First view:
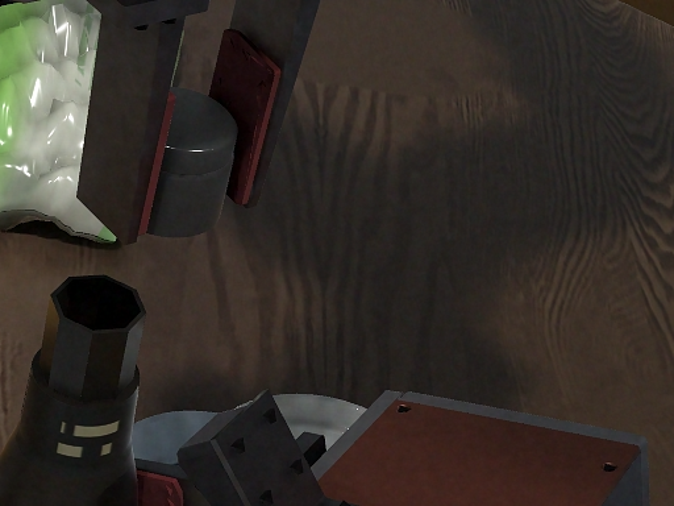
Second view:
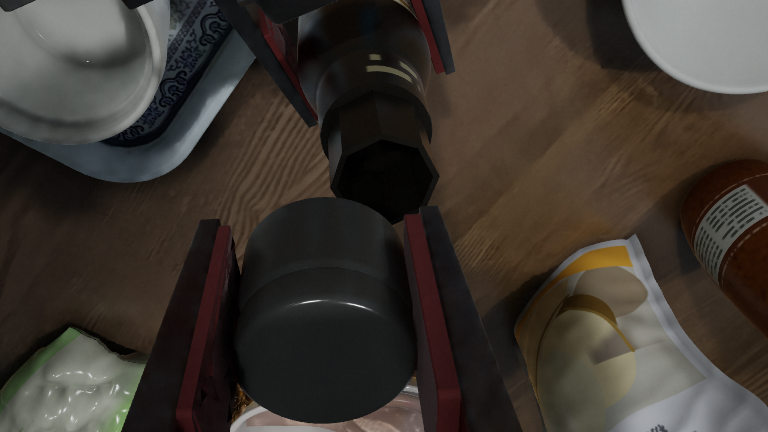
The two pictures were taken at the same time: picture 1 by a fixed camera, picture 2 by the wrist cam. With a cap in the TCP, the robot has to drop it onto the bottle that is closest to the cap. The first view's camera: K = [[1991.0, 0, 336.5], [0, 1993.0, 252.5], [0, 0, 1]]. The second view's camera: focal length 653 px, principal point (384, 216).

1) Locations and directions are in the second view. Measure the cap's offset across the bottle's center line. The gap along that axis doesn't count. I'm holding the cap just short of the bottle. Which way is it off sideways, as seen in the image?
Left.

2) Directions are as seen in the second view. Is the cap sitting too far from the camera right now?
No

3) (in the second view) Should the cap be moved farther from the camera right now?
Yes
